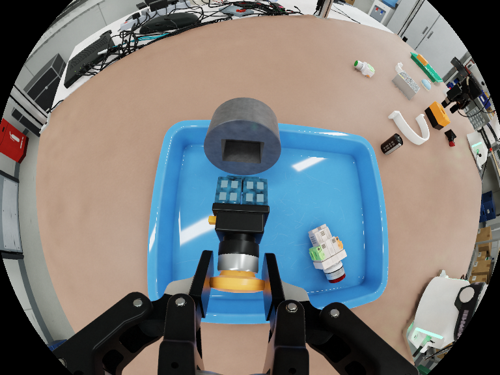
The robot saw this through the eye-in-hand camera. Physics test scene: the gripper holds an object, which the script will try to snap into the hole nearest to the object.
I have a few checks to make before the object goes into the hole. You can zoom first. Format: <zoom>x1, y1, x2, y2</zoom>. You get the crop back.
<zoom>110, 70, 410, 370</zoom>
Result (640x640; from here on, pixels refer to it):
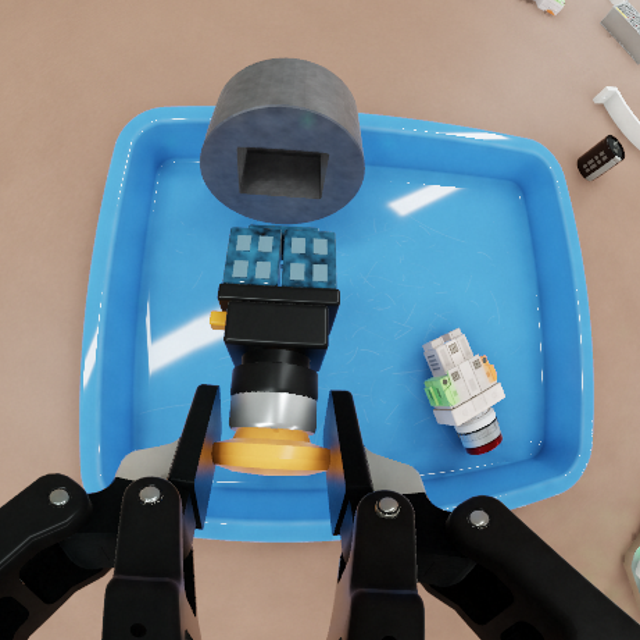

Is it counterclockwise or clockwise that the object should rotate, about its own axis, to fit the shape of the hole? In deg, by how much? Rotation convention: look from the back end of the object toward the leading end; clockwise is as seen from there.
2° clockwise

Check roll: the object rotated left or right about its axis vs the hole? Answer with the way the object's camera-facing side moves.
Left

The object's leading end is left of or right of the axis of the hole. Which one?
Right

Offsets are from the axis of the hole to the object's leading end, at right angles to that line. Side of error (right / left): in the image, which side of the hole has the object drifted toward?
Right

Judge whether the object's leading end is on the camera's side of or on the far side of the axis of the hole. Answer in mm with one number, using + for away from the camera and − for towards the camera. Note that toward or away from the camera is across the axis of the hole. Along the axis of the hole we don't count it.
-11.0

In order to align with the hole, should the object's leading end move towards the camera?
No
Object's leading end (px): (283, 238)
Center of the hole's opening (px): (281, 174)
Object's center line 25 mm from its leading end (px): (279, 301)
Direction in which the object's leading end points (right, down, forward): [0.03, -0.84, 0.55]
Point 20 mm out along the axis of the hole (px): (278, 207)
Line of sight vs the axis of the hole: 45°
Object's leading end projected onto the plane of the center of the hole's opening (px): (289, 156)
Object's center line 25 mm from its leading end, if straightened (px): (279, 301)
